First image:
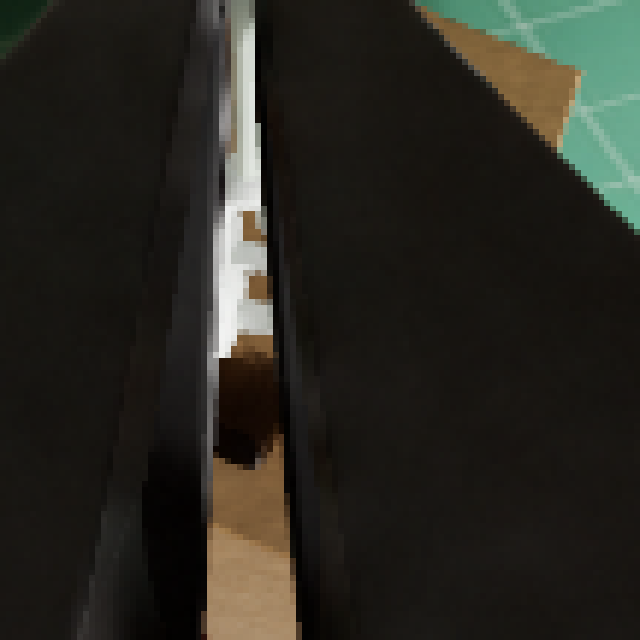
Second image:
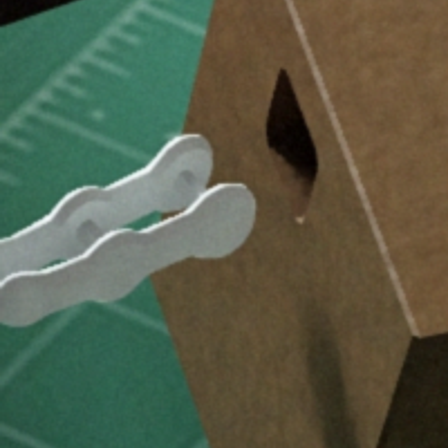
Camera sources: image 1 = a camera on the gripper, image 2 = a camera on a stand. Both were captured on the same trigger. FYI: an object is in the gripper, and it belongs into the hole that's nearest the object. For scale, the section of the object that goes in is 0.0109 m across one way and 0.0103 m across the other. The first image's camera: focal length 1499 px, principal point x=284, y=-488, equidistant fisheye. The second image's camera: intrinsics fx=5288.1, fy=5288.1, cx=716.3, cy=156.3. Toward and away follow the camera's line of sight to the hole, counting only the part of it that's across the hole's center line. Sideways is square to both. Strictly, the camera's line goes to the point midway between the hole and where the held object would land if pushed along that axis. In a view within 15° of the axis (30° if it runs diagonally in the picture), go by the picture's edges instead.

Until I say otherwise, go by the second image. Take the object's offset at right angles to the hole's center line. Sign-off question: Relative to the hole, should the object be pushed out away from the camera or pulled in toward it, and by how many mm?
In toward the camera, 6 mm
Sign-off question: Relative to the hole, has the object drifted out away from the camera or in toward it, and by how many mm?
Out away from the camera, 6 mm
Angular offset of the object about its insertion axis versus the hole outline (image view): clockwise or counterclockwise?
counterclockwise
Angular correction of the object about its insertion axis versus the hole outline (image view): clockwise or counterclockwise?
clockwise
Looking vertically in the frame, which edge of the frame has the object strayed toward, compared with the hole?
The bottom edge
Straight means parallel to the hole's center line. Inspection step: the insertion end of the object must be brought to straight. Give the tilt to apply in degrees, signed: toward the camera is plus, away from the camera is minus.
9°
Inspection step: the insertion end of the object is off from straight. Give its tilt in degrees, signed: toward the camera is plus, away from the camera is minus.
-9°
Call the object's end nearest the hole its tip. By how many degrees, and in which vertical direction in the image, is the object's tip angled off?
11° up
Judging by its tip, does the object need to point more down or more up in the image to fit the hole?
down
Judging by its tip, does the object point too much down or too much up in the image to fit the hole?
up
